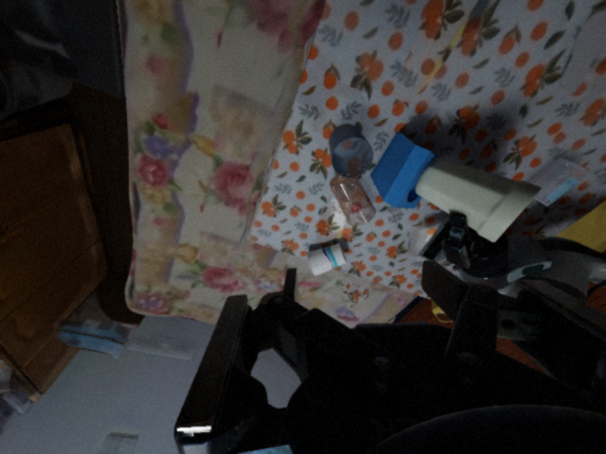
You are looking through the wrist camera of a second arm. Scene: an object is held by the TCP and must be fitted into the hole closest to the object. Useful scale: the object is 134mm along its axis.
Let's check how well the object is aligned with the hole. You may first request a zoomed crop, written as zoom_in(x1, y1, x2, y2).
zoom_in(360, 70, 550, 260)
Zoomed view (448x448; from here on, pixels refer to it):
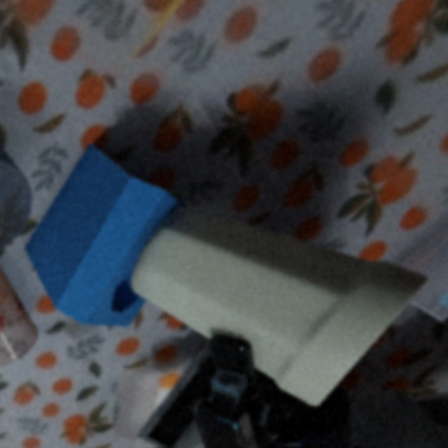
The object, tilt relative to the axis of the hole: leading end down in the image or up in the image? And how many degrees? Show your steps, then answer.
Leading end at (158, 249)
50 mm back along its center line: (227, 280)
If it were straight, that would be at (227, 280)
The difference has a component of 0.5 px down in the image
At about 1.65 px/mm, that's 0.5 / 1.65 = 0.3 mm
Its rear end leans asin(0.3 / 50) = 0° that way
So: 0 degrees
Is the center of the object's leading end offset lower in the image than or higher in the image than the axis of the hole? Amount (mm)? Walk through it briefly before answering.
Leading end at (158, 249), hole at (142, 271)
Gap along the axis ≈ 2.6 mm
Pushed straight in, it lands at (155, 248)
Its miss has a component of 26.8 px up in the image
Scale that way ≈ 1.48 px/mm
Offset = 26.8 / 1.48 = 18.1 mm
So: 18.1 mm higher
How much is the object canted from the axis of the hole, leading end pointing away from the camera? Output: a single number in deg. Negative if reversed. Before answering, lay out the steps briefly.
If it were straight, the object would be seen about 73° from end-on
It's seen about 73° from end-on
Its rear end leans 73 - 73 = 0°
So: 0
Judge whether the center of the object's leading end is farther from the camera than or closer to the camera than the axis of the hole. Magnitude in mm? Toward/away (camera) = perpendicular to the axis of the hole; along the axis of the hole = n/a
Hard to tell from this view: somewhere between 24.0 mm closer and 1.0 mm closer. I'd look again from closer, or from another side.
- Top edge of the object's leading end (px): (186, 207)
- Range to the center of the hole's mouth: 45.7 cm
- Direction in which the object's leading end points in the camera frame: [-0.62, -0.55, 0.56]
